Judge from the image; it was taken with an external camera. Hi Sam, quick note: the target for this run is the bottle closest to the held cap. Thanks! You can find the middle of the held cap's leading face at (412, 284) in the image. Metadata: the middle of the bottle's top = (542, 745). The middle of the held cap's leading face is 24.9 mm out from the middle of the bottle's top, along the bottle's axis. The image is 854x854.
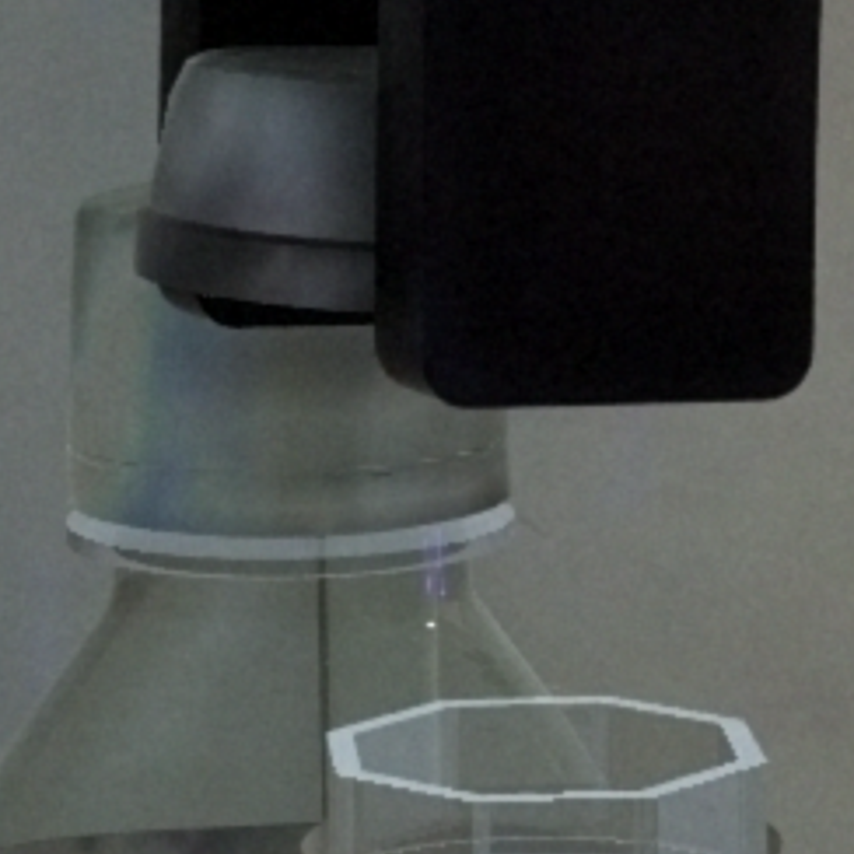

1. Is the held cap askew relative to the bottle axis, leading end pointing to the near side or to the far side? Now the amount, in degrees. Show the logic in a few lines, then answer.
If it were straight, the held cap would be seen about 82° from end-on
It's seen about 84° from end-on
Its tail end leans 84 - 82 = 2° to the far side, so its leading end points to the near side
Answer: 2° to the near side

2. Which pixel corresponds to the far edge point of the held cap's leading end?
(414, 254)

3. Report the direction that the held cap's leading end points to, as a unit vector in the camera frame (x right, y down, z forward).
[-0.04, 0.98, 0.22]

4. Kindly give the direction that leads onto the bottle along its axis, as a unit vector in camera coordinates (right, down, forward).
[0.03, 0.97, 0.25]

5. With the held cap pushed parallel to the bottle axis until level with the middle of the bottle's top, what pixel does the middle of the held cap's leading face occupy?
(419, 737)

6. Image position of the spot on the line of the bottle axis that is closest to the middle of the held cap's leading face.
(538, 287)
